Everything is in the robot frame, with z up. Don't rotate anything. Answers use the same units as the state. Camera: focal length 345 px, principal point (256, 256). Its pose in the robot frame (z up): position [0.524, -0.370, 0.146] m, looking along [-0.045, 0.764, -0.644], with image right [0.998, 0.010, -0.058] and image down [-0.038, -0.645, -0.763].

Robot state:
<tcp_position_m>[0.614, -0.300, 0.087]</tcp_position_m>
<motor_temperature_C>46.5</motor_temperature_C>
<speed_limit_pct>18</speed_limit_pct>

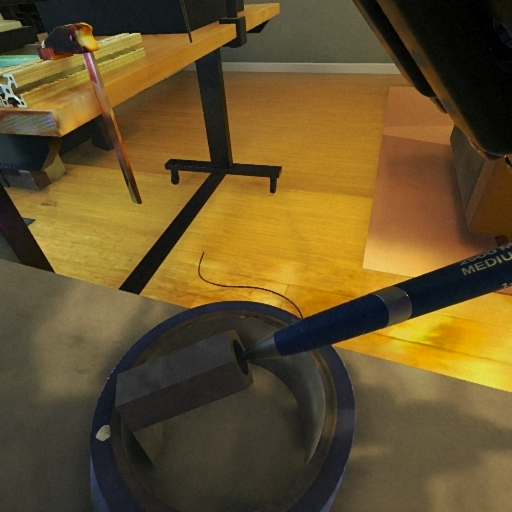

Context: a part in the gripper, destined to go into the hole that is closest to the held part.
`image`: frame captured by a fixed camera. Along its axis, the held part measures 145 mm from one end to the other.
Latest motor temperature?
46.5 C

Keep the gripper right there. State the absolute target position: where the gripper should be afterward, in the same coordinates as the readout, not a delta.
[0.614, -0.300, 0.087]
